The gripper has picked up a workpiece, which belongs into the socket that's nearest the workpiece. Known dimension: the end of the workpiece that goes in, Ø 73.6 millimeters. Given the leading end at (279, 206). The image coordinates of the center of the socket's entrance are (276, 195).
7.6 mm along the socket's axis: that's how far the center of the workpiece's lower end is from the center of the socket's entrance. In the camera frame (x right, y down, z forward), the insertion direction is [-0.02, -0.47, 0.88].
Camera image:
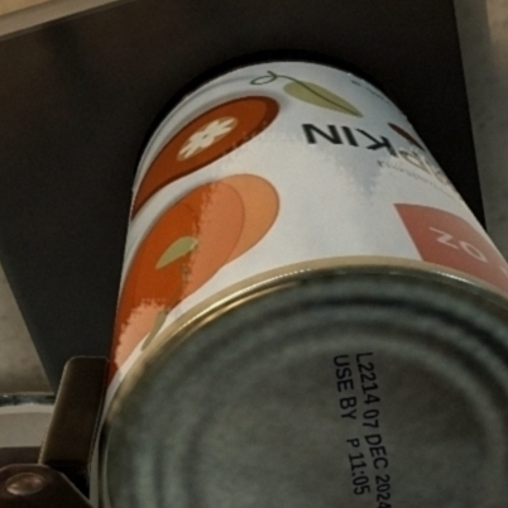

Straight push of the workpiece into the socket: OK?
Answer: Yes. It's lined up and straight, so guide it straight in.
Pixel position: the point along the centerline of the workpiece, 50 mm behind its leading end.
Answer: (301, 298)
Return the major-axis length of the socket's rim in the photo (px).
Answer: 293 px
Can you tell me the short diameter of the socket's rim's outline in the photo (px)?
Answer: 268 px
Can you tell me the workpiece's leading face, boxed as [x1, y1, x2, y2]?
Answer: [133, 59, 428, 334]
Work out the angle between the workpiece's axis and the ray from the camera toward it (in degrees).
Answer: 23°
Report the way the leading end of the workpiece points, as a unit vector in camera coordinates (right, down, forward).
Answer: [0.01, -0.47, 0.88]
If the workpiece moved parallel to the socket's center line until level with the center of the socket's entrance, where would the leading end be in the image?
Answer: (276, 195)
